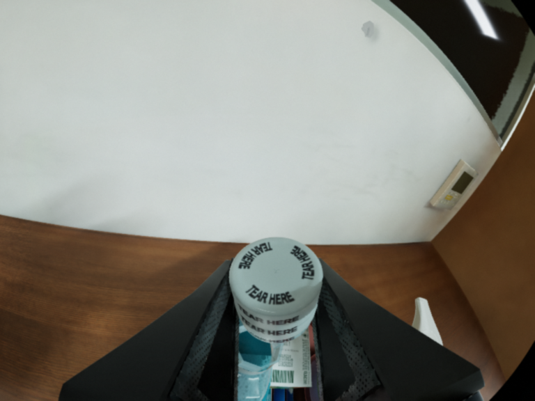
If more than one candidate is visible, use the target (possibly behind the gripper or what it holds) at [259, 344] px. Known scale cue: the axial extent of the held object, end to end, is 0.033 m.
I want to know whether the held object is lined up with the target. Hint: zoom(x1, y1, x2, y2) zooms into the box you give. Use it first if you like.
zoom(170, 210, 350, 390)
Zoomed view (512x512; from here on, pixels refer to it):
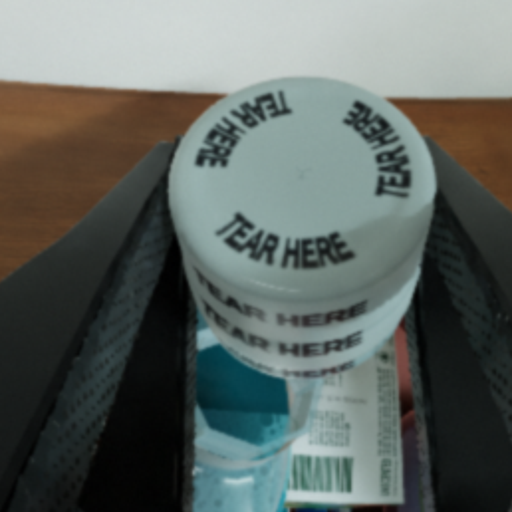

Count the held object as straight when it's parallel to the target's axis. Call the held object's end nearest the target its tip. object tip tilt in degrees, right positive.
22

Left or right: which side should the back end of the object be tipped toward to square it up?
Right

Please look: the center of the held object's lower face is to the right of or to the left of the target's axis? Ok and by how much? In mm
0.3 mm right

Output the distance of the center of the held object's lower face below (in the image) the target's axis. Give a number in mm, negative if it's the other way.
-10.3
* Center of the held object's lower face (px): (303, 284)
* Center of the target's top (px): (253, 383)
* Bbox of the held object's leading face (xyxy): [200, 198, 406, 381]
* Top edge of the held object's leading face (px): (301, 198)
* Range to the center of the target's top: 12.1 cm
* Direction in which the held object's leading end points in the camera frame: [0.04, 0.77, 0.63]
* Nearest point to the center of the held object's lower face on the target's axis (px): (302, 345)
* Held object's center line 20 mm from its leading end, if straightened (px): (360, 225)
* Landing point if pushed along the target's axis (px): (256, 330)
